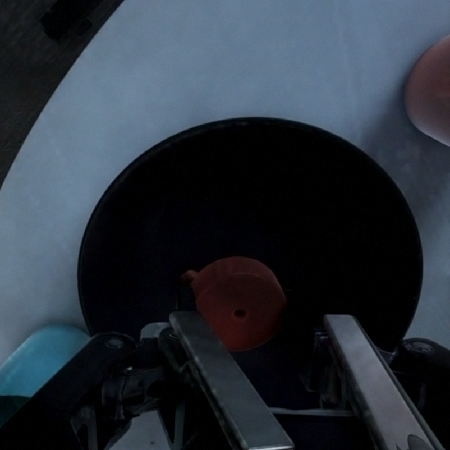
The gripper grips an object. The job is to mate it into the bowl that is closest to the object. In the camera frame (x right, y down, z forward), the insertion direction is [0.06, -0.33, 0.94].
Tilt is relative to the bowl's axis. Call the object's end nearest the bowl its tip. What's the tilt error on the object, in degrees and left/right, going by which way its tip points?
2.3° left
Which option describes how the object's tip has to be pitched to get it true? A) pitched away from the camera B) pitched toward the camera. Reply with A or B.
A
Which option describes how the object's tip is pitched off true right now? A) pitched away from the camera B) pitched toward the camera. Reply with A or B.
B
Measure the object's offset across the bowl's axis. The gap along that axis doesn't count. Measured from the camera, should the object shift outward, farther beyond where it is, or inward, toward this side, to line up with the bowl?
Outward
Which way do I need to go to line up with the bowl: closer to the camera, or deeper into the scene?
Deeper into the scene.
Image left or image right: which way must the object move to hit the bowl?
Image right
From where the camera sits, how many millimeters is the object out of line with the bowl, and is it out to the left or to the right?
5 mm, to the left
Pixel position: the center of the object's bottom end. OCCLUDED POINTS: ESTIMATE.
[233, 295]
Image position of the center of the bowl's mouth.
[243, 291]
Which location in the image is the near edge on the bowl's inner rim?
[202, 129]
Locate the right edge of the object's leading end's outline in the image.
[278, 284]
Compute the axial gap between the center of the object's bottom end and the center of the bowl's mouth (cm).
3.1 cm
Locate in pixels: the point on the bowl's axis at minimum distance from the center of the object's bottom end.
[252, 325]
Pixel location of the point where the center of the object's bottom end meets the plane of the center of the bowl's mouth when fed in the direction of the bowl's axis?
[226, 265]
